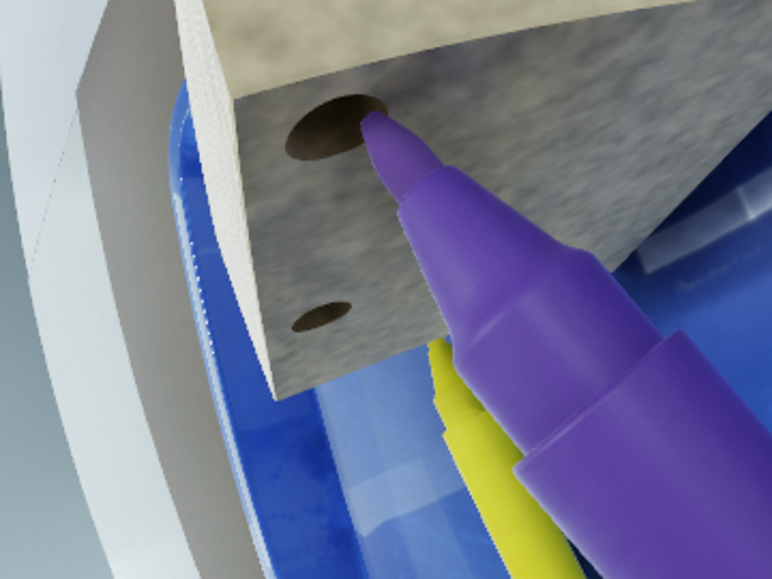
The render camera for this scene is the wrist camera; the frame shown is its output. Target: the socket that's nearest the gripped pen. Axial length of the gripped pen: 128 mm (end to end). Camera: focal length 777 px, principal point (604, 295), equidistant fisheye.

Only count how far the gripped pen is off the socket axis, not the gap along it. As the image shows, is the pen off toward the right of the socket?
Yes
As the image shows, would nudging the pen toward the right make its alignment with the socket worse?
Yes
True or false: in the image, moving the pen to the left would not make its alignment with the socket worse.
True
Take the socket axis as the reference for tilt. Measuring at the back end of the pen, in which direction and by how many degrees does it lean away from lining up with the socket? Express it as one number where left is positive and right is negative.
-14.1°
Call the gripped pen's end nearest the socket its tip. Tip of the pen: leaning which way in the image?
Left
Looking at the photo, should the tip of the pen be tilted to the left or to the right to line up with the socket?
To the right.
